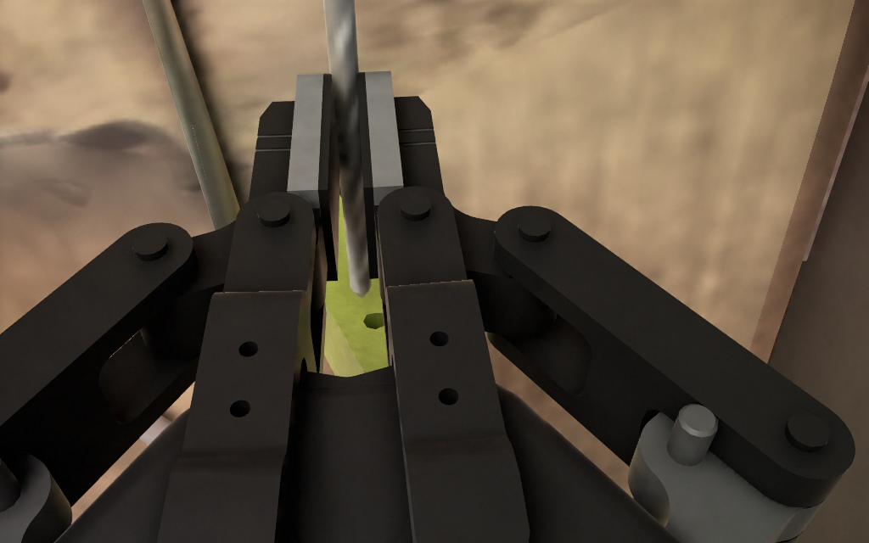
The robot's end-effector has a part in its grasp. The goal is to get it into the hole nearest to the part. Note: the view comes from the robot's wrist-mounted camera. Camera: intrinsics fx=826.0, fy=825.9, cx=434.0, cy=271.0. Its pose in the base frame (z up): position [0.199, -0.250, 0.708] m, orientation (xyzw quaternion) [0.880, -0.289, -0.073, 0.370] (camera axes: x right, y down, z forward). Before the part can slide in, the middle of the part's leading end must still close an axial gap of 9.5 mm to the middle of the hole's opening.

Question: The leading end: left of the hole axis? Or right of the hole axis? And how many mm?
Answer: 2.1 mm left

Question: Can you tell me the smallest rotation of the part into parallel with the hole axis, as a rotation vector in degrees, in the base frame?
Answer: [0, 0, 5]

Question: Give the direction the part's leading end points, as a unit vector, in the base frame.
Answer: [-0.57, -0.82, 0.00]

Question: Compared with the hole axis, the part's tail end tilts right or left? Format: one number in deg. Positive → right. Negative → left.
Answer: 5

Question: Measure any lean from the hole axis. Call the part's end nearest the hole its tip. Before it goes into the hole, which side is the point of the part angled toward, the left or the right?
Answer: It's angled toward the left.

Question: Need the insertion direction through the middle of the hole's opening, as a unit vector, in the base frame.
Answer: [-0.50, -0.87, 0.00]

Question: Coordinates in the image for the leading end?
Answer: (361, 294)

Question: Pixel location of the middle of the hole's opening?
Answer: (375, 320)

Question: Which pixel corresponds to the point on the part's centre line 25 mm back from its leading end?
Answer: (355, 217)

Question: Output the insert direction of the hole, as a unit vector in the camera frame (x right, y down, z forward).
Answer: [0.08, 0.71, 0.70]

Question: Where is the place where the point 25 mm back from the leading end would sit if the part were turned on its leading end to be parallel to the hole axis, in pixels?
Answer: (345, 217)

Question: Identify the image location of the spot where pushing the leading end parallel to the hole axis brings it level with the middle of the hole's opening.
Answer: (366, 320)
